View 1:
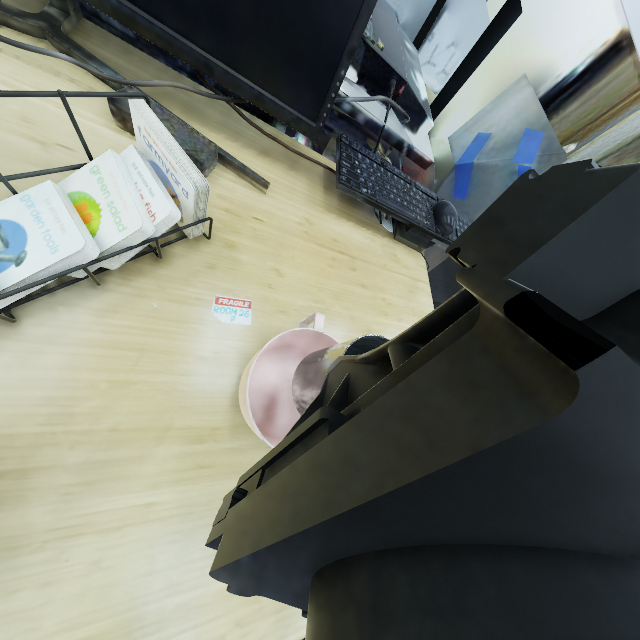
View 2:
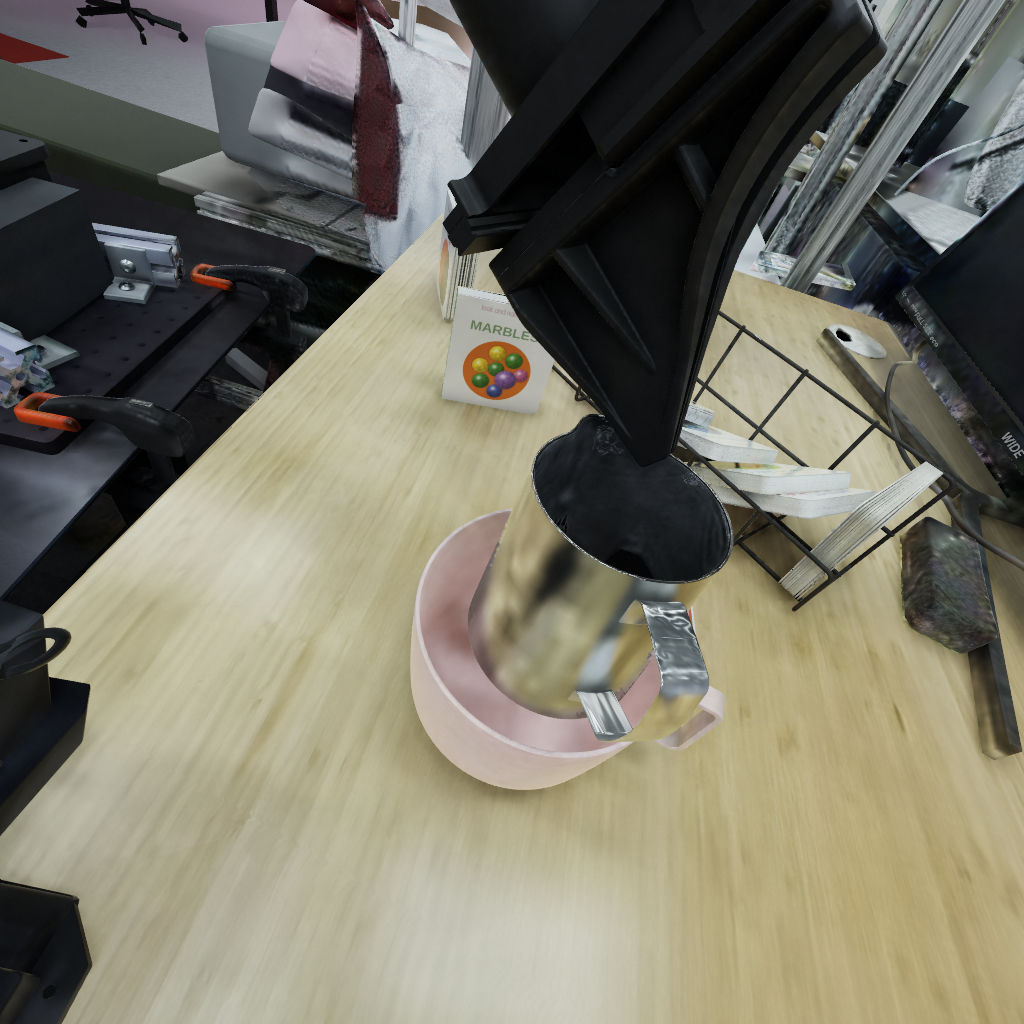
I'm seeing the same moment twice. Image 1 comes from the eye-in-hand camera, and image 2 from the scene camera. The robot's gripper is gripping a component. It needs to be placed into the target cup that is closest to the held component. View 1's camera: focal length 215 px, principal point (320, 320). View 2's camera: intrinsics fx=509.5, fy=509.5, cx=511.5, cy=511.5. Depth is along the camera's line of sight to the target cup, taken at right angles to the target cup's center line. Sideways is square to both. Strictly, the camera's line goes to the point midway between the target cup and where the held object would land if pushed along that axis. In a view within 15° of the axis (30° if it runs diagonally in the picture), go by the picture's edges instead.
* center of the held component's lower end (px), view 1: (326, 387)
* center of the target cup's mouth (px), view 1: (311, 387)
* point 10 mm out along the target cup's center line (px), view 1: (315, 387)
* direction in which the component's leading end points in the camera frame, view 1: [-0.42, 0.31, 0.85]
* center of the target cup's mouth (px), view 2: (553, 610)
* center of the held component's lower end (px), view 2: (553, 633)
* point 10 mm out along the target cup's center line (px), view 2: (559, 599)
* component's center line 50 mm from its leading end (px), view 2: (594, 562)
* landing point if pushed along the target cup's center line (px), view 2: (549, 639)
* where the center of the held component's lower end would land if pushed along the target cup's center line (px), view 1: (323, 387)

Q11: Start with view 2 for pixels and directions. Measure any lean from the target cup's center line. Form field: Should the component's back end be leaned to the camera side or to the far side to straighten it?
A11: The back end should be leaned 3° to the camera side.

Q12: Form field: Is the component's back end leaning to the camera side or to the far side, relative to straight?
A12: The back end leans 3° to the far side.

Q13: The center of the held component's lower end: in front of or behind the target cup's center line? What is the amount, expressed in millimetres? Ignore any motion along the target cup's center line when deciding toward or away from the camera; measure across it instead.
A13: in front, 14.0 mm

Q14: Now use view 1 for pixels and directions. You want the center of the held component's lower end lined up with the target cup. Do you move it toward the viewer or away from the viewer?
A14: toward

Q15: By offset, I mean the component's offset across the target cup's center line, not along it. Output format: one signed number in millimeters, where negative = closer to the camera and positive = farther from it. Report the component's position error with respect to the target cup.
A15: 14.8

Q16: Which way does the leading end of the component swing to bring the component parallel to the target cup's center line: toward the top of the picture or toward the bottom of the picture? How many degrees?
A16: up, 1 degree

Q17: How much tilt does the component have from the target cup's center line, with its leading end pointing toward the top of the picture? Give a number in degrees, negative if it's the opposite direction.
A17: -1

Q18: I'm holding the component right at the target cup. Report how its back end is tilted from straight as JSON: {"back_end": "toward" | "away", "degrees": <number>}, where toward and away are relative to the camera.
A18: {"back_end": "toward", "degrees": 3}
